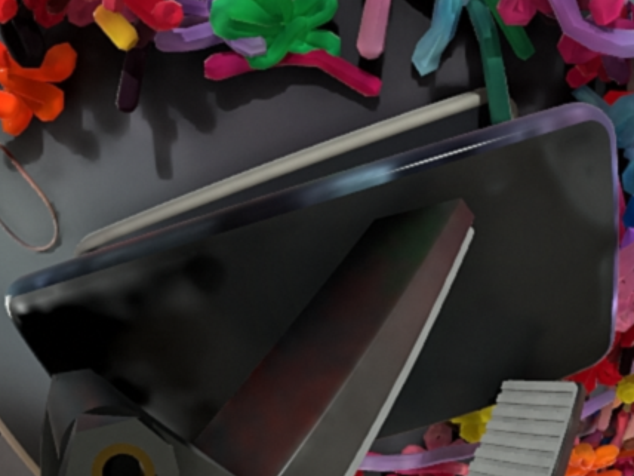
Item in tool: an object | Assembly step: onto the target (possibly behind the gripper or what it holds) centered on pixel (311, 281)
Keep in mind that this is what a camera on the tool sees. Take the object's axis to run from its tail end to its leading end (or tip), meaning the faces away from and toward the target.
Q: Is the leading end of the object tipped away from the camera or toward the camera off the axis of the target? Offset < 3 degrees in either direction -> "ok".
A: ok
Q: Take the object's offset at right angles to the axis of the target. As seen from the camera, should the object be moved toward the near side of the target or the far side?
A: far
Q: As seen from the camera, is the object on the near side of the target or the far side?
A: near
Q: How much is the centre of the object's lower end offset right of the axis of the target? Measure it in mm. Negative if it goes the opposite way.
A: +1
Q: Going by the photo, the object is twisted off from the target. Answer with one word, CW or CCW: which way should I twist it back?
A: CCW
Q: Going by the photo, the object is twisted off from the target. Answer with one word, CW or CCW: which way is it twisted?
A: CW
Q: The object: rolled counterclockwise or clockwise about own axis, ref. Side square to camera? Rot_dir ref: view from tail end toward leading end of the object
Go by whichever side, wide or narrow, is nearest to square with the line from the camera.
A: Counterclockwise
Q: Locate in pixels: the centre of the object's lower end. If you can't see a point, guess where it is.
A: [316, 332]
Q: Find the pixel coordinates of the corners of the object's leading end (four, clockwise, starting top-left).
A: [5, 279], [594, 93], [604, 342], [139, 460]
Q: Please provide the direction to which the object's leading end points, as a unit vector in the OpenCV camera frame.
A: [-0.07, -0.36, 0.93]
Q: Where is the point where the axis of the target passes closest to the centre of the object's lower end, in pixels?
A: [311, 350]
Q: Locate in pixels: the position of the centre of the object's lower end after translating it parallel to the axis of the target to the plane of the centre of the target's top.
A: [316, 265]
